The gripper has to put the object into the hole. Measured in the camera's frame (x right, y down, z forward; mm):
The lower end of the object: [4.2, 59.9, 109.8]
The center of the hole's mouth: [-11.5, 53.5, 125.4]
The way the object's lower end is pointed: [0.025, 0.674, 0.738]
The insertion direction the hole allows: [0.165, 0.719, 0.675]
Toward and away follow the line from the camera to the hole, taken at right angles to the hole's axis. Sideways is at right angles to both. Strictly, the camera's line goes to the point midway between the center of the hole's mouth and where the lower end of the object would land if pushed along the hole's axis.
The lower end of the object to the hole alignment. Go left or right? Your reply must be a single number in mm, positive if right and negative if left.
-8
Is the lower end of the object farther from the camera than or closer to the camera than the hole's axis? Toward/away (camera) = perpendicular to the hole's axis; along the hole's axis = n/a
closer
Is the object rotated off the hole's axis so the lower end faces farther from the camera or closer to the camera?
farther
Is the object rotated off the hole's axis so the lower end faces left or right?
left
